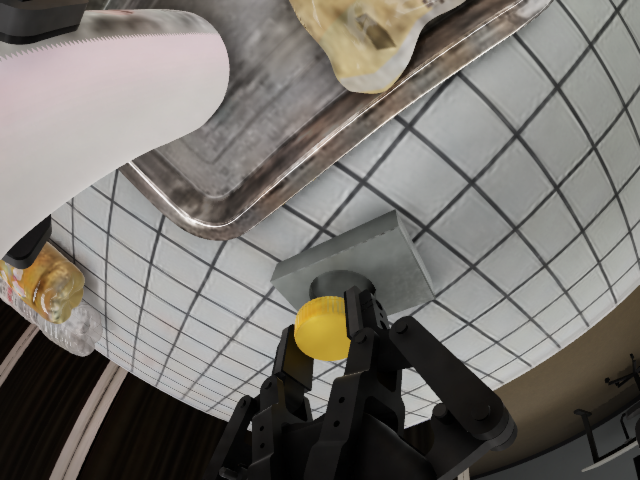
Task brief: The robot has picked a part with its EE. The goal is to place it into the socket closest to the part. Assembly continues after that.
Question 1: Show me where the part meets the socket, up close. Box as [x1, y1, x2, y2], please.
[260, 210, 430, 380]
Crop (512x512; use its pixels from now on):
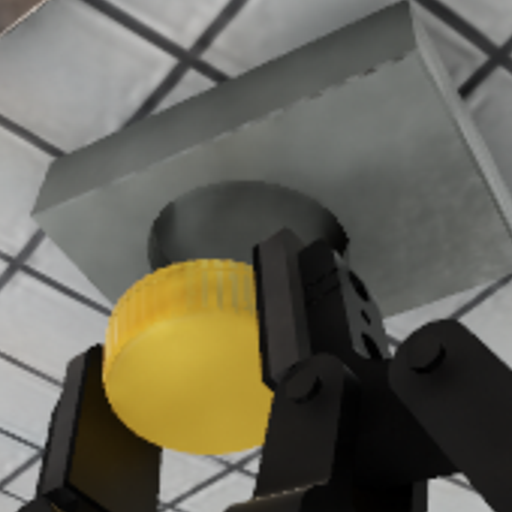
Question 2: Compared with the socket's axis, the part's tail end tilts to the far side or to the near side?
Near side
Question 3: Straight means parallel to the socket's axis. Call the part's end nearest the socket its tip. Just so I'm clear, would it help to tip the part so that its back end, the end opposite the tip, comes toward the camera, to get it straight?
No
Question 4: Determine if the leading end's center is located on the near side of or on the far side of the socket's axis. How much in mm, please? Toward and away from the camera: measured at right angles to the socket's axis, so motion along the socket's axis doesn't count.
Far side, 4.2 mm
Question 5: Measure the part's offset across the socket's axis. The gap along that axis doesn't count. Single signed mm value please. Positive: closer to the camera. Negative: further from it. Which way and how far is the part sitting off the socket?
-4.2
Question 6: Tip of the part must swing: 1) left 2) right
2
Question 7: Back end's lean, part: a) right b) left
a
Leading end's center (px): (210, 340)
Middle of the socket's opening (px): (248, 258)
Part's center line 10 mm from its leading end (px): (210, 376)
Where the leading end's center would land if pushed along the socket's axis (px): (219, 269)
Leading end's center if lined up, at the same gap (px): (241, 329)
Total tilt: 11°
